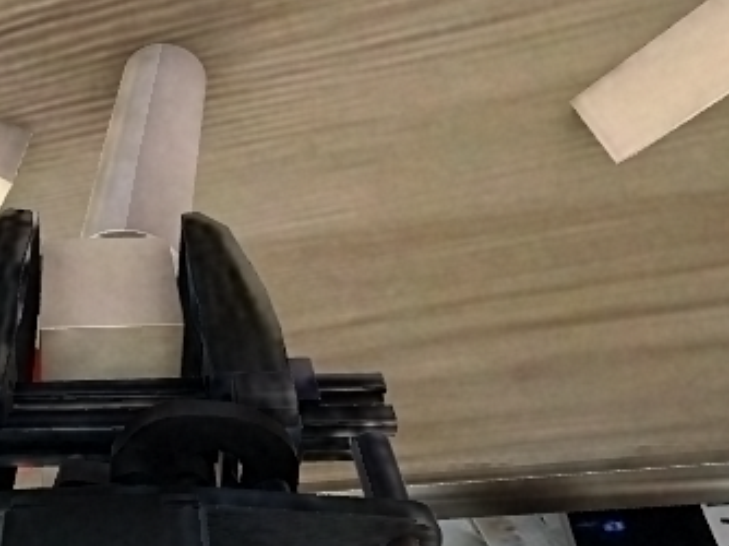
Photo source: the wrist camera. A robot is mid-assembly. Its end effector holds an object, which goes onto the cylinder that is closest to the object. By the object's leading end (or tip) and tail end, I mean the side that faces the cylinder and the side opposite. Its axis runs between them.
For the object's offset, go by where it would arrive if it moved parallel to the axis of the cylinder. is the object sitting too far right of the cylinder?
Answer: no
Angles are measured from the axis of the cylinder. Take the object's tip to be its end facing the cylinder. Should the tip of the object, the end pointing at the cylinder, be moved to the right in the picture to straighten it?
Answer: Yes
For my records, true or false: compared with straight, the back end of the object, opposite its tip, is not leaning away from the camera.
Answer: True
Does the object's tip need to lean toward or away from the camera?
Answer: It needs to lean toward the camera.
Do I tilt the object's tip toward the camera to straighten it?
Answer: Yes.
